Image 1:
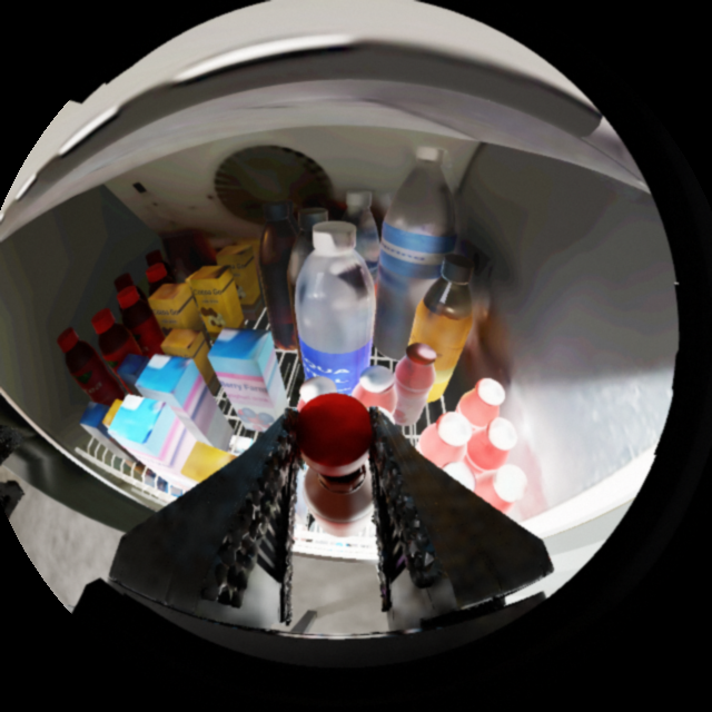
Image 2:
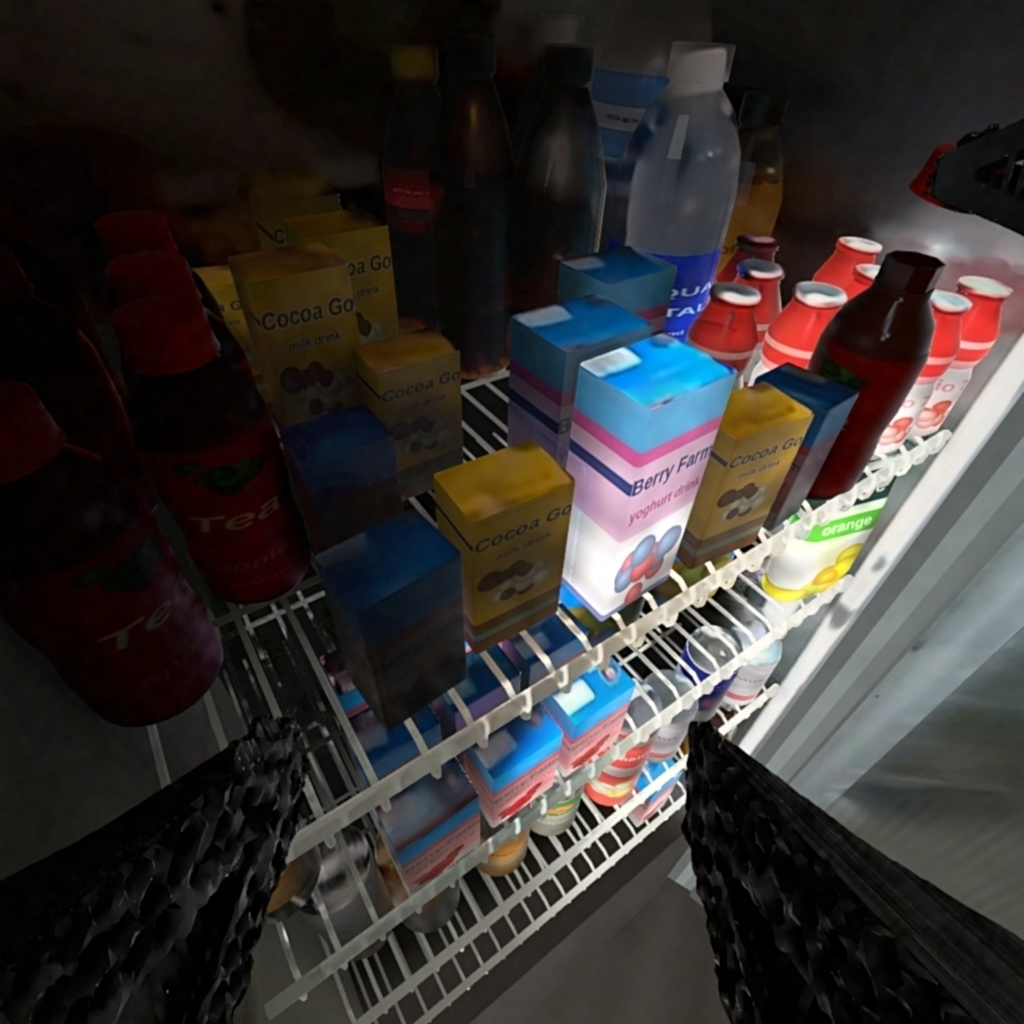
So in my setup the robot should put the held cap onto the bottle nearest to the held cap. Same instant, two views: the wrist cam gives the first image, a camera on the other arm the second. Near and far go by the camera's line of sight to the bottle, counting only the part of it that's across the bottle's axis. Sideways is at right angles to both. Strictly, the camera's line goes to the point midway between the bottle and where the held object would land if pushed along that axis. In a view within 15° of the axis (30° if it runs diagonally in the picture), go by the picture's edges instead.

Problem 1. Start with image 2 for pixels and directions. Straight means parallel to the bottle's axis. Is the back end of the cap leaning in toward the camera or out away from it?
toward
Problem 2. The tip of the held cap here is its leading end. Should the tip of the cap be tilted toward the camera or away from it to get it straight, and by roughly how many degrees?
Toward the camera, 2°
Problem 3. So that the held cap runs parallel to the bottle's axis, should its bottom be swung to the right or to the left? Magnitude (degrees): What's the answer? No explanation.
Right, 10°
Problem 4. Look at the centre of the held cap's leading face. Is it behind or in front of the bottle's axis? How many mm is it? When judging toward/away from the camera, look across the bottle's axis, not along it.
In front, 2.2 mm
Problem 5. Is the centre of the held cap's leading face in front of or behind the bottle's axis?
In front
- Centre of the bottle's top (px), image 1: [340, 462]
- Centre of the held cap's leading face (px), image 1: [334, 439]
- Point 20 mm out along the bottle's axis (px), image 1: [340, 445]
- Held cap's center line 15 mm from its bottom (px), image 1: [333, 428]
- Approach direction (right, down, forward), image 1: [-0.04, 0.71, 0.71]
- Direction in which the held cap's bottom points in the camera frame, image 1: [-0.05, 0.57, 0.82]
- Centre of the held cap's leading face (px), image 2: [944, 197]
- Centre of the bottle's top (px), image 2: [915, 259]
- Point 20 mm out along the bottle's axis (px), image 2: [938, 212]
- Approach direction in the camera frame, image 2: [-0.03, 0.73, 0.68]
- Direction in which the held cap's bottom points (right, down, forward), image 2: [-0.15, 0.63, 0.76]
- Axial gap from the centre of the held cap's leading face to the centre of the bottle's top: 26.1 mm
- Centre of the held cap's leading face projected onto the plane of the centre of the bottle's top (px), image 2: [913, 260]
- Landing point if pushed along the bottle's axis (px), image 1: [336, 463]
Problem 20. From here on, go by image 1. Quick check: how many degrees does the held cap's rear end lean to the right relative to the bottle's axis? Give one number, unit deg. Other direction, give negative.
0
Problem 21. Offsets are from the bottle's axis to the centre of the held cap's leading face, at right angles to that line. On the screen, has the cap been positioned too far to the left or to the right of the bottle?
It has been positioned too far to the left.
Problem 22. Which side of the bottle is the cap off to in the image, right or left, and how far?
Left, 2.2 mm
